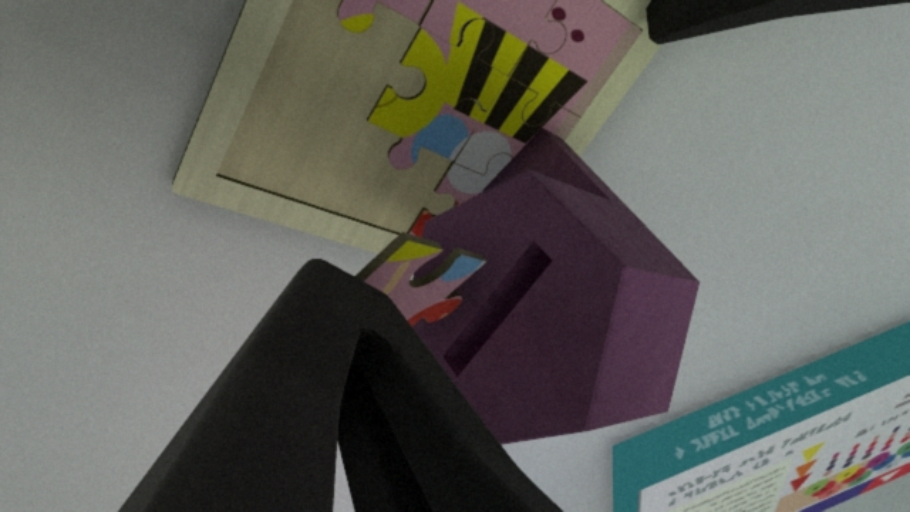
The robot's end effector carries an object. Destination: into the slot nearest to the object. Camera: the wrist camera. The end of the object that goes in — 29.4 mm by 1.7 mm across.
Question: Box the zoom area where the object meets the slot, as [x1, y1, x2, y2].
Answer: [270, 90, 620, 440]
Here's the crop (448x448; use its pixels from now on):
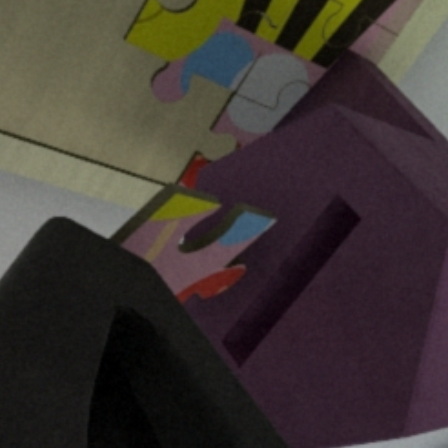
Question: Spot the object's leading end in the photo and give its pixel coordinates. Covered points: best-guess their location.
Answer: [233, 277]
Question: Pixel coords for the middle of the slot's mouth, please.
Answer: [286, 284]
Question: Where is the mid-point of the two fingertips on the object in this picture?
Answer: [89, 274]
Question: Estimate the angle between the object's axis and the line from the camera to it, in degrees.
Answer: 27°
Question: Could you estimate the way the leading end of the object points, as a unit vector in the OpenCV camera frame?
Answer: [0.45, 0.10, 0.89]
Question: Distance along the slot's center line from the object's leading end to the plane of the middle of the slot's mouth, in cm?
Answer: 0.30 cm
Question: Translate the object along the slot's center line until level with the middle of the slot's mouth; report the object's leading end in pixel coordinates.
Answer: [244, 278]
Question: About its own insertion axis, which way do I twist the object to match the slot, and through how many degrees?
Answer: Counterclockwise, through 7 degrees.
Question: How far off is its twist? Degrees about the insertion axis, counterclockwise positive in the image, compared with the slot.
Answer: -7
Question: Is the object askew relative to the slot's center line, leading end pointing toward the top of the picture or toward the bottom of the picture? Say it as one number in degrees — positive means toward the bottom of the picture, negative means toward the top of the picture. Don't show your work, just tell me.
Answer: 0
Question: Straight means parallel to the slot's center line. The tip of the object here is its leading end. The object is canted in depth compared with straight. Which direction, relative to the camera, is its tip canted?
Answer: Away from the camera
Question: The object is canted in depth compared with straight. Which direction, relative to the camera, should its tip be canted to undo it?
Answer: Toward the camera
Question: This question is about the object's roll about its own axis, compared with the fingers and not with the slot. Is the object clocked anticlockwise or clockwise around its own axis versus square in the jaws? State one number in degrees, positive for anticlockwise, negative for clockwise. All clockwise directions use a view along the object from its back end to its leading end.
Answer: -1
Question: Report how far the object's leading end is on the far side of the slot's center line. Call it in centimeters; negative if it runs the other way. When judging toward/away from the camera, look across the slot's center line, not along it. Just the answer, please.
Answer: 0.90
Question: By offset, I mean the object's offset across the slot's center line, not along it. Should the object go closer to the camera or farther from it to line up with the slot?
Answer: Closer
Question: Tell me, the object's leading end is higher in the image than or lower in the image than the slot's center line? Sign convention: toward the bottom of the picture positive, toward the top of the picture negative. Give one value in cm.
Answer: -0.06
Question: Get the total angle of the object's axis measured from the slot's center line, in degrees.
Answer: 15°
